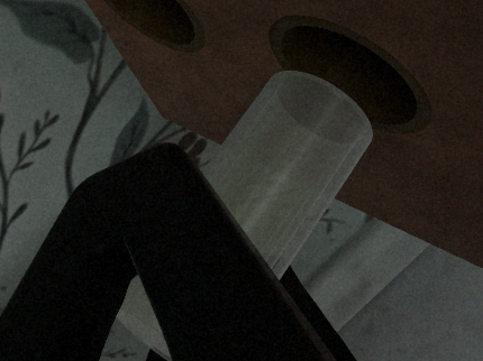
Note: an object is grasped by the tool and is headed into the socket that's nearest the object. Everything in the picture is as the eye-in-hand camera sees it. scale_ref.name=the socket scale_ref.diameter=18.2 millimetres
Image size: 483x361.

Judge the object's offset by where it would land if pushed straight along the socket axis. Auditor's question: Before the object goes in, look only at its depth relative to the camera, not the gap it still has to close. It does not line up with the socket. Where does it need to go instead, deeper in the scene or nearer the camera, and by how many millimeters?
Nearer the camera, 8 mm
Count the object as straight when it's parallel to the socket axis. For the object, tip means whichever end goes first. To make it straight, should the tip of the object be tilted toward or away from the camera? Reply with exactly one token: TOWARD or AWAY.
TOWARD
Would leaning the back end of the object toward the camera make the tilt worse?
Yes
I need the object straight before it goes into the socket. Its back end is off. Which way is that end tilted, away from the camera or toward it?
Toward the camera.
